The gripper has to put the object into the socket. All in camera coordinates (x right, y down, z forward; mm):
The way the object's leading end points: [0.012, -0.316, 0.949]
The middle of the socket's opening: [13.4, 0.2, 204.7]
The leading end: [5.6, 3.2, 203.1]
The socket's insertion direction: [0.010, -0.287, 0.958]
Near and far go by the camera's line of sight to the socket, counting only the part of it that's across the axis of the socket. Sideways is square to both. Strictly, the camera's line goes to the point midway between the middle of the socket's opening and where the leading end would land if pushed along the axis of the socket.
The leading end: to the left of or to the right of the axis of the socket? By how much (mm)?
8.0 mm left
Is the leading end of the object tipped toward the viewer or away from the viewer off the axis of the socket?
Toward
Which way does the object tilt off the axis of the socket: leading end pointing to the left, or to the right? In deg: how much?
0 degrees
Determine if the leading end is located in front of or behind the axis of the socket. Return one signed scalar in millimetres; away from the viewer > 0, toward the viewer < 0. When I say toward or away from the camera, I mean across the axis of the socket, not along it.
1.3
